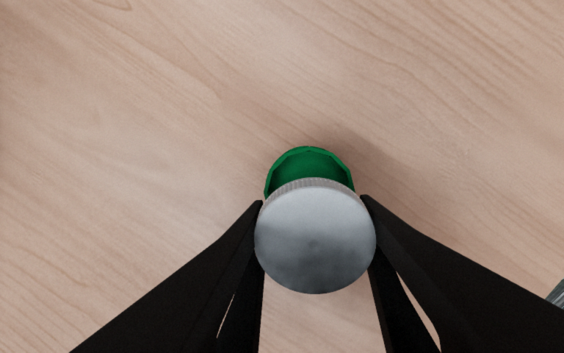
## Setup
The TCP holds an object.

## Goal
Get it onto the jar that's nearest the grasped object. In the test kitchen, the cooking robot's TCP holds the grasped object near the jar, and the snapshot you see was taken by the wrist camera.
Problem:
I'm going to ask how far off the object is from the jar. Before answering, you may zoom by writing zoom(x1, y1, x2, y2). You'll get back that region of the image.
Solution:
zoom(190, 0, 490, 300)
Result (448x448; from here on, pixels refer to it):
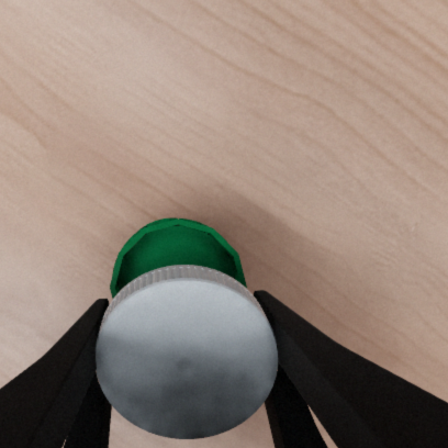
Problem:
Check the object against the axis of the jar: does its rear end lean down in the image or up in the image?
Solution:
down
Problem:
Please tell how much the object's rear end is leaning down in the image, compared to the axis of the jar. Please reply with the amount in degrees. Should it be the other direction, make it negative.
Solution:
13
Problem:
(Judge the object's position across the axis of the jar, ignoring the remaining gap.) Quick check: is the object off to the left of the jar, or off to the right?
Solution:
It's off to the right.
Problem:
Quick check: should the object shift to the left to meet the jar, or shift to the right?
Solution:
It should shift to the left.
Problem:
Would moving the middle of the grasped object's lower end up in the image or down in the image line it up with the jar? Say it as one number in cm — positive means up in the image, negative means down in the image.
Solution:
1.28
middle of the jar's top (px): (177, 288)
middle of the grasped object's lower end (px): (183, 344)
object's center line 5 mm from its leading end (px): (184, 355)
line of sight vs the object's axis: 30 deg
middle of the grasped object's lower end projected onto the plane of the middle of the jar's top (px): (181, 336)
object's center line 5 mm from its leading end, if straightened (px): (184, 351)
